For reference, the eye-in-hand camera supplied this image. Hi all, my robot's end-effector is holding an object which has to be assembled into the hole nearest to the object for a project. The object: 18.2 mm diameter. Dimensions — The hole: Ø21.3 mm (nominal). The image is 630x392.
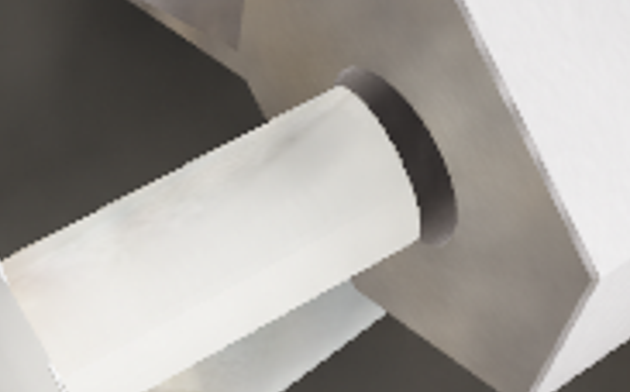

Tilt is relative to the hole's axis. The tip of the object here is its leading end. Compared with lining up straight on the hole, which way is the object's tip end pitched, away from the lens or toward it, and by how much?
Toward the lens, 10°
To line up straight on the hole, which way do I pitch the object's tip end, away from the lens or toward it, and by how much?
Away from the lens, 10°
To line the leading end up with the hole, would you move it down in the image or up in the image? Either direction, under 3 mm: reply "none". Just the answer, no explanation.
none
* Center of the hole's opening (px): (393, 157)
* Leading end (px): (377, 163)
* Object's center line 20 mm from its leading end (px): (211, 252)
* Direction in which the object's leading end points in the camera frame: [0.84, -0.47, 0.27]
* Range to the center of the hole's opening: 17.8 cm
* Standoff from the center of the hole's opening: 1.6 mm
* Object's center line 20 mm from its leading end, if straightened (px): (221, 254)
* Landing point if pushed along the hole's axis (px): (389, 156)
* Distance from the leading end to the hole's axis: 0.9 mm
